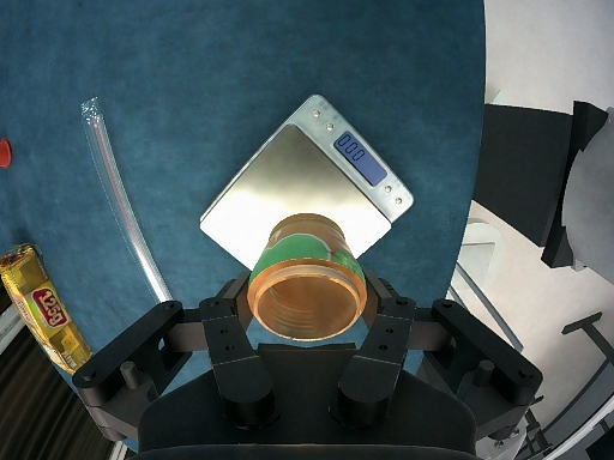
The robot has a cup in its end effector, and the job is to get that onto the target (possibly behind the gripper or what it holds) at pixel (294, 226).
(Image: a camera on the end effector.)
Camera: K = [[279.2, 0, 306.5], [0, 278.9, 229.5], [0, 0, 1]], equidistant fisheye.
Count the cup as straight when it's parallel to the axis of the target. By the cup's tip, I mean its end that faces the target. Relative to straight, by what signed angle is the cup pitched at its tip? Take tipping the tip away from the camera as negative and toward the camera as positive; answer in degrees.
+10°
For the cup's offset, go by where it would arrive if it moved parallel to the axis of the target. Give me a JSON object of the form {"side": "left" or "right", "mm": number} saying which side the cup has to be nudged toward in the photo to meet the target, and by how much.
{"side": "left", "mm": 8}
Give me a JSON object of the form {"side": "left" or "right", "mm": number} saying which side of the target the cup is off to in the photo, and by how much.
{"side": "right", "mm": 8}
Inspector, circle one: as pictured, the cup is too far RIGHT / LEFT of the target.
Right
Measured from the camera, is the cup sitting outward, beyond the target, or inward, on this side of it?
Outward
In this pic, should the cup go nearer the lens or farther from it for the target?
Nearer
